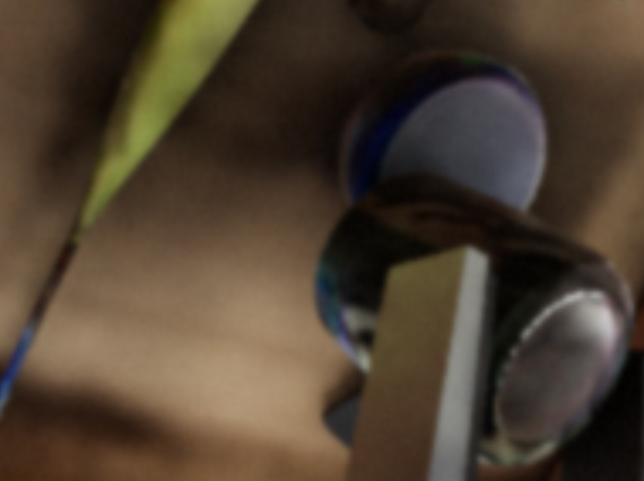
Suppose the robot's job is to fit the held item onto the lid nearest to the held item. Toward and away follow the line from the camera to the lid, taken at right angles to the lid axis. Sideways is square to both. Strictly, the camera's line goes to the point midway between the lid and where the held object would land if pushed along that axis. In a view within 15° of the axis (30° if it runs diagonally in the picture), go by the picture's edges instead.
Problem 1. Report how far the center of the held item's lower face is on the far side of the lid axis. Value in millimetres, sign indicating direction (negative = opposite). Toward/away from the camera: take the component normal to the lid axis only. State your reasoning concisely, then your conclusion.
Leading end at (393, 260), lid at (463, 168)
Gap along the axis ≈ 4.4 mm
Pushed straight on, it lands at (383, 251)
Its miss has a component of 13.9 px towards the camera
Scale that way ≈ 3.92 px/mm
Offset = 13.9 / 3.92 = 3.5 mm
Answer: -3.5

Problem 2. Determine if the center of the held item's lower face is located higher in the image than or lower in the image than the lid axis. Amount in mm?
Lower, 23.5 mm

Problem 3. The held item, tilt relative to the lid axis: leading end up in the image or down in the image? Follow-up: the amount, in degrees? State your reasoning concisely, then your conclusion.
Leading end at (393, 260)
50 mm back along its center line: (562, 357)
If it were straight, that would be at (545, 392)
The difference has a component of 38.6 px up in the image
At about 6.54 px/mm, that's 38.6 / 6.54 = 5.9 mm
Its rear end leans asin(5.9 / 50) = 7° that way, so its leading end points down in the image
Answer: Down, 7 deg
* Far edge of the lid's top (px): (524, 218)
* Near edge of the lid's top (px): (392, 108)
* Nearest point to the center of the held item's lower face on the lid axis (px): (474, 175)
